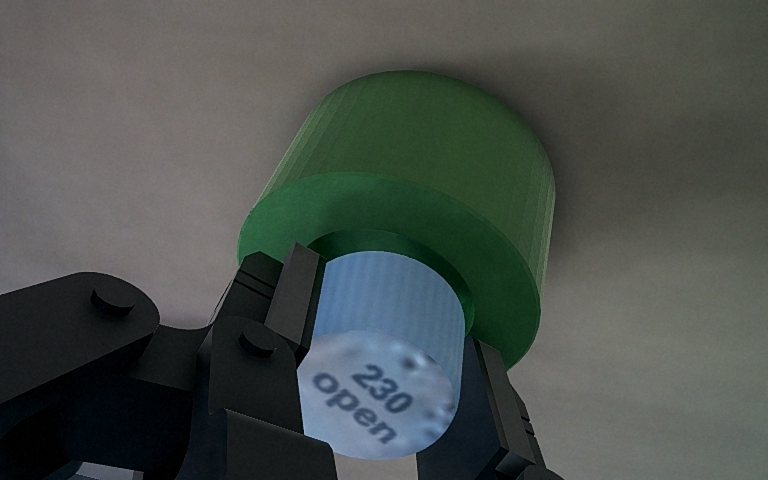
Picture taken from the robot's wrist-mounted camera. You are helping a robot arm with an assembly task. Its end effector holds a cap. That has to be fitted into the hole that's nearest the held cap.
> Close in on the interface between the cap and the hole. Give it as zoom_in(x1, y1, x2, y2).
zoom_in(240, 170, 550, 480)
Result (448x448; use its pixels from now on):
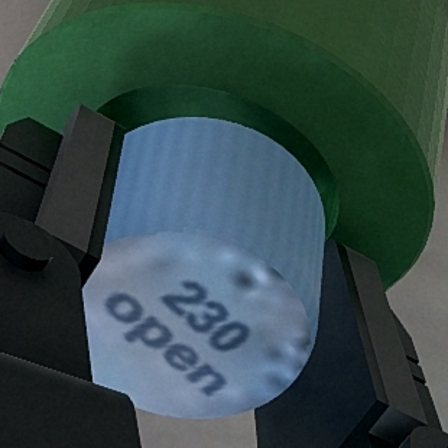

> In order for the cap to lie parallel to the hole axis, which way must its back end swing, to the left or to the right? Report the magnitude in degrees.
left, 5°

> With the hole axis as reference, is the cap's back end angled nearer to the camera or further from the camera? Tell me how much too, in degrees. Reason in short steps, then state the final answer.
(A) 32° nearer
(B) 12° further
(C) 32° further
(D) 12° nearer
Leading end at (202, 215)
20 mm back along its center line: (183, 318)
If it were straight, that would be at (161, 333)
The difference has a component of 18.3 px nearer to the camera
At about 4.47 px/mm, that's 18.3 / 4.47 = 4.1 mm
Its back end leans asin(4.1 / 20) = 12° that way, so its leading end points further from the camera
Answer: D
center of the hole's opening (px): (205, 186)
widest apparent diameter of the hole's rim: 270 px
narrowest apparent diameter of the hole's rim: 176 px
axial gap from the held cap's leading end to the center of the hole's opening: 5.3 mm
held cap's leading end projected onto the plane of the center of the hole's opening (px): (211, 187)
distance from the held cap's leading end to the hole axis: 1.0 mm
